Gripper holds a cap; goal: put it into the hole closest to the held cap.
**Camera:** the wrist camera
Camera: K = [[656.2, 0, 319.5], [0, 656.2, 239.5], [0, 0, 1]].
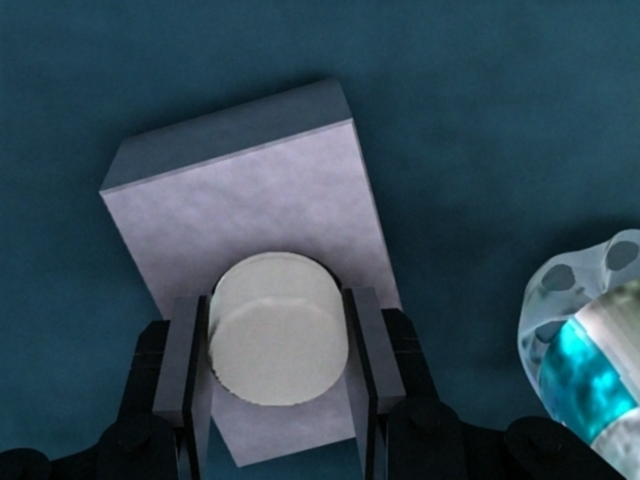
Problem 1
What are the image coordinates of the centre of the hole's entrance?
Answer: x=278, y=310

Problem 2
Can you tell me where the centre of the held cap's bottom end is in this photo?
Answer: x=276, y=305

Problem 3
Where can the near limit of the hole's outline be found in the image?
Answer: x=275, y=251

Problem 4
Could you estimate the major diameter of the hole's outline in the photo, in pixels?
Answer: 139 px

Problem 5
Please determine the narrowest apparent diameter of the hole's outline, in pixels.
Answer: 112 px

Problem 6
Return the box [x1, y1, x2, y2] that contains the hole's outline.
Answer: [208, 251, 347, 364]

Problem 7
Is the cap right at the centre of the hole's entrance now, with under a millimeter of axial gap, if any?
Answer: yes

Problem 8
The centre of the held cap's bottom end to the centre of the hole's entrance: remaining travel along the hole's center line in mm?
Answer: 1 mm

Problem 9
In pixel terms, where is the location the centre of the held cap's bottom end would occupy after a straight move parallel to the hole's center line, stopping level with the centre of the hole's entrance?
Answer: x=276, y=303

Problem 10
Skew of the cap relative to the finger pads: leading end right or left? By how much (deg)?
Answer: 0 degrees

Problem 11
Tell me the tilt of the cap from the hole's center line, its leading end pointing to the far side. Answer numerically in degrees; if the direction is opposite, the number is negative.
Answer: 0

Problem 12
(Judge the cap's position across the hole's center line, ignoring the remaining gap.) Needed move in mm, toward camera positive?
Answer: -2 mm

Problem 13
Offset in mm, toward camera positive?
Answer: 2 mm
